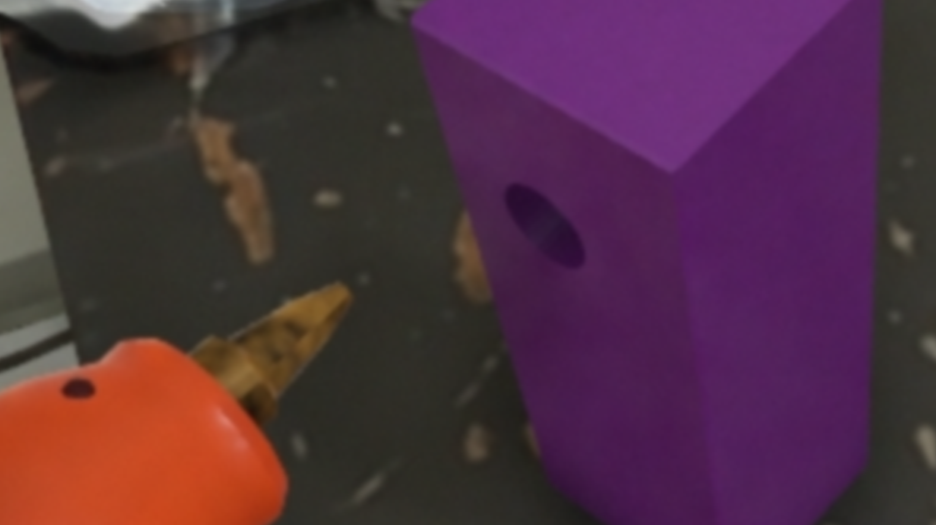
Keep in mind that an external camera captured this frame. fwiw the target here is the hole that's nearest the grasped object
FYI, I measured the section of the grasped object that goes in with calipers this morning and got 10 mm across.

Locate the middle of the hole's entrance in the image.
(544, 226)
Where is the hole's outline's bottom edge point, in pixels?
(581, 267)
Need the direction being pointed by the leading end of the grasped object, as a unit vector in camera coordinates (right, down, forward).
[0.68, -0.64, 0.36]
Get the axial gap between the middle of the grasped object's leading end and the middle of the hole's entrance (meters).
0.021 m
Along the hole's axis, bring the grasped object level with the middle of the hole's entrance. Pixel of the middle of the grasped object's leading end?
(483, 162)
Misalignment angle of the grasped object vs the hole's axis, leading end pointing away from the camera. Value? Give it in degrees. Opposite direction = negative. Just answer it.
6
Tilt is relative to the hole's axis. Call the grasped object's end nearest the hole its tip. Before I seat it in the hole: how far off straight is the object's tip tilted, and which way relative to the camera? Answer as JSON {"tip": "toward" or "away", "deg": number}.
{"tip": "away", "deg": 6}
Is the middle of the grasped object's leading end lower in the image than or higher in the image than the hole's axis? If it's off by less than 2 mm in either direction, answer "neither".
Higher
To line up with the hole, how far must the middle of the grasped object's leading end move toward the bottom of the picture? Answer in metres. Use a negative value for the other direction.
0.009
